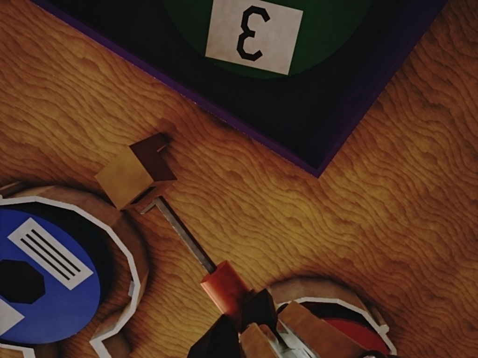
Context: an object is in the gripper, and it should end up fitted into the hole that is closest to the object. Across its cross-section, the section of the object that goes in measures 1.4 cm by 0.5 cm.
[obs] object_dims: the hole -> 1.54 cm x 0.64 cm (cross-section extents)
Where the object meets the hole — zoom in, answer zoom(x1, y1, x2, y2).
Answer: zoom(100, 170, 230, 300)
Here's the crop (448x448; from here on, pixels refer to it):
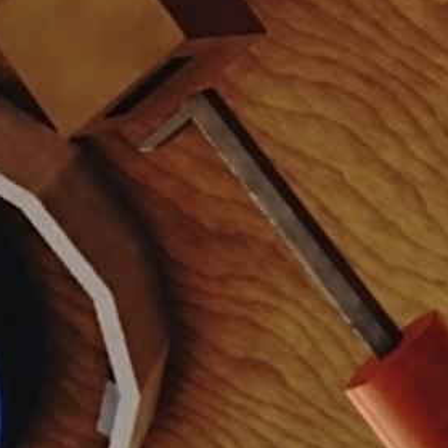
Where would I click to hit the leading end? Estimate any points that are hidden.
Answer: [174, 115]
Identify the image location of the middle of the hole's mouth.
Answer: [148, 87]
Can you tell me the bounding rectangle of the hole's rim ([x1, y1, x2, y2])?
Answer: [101, 56, 194, 118]
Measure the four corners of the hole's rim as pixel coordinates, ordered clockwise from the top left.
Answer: [101, 118], [173, 58], [194, 56], [125, 113]
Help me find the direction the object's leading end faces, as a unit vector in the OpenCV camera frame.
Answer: [-0.62, -0.78, 0.05]
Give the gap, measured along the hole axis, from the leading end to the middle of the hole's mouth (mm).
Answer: 5.4 mm
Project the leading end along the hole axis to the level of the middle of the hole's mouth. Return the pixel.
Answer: [155, 88]
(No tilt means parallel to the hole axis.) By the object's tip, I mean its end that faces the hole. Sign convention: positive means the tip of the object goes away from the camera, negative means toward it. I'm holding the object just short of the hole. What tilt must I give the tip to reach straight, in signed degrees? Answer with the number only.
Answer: 2
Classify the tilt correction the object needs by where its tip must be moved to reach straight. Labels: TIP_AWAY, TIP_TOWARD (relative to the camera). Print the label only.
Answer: TIP_AWAY
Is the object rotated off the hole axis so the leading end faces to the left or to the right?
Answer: left
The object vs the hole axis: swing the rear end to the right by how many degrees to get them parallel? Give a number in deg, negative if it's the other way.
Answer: -2
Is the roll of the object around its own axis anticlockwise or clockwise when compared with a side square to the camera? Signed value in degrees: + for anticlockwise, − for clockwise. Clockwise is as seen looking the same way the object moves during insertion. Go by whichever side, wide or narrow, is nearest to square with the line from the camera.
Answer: 24
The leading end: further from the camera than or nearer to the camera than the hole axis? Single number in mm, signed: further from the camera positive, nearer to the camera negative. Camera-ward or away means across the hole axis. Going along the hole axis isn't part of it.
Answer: 2.8
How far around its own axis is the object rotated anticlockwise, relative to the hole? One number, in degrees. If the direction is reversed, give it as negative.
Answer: -3
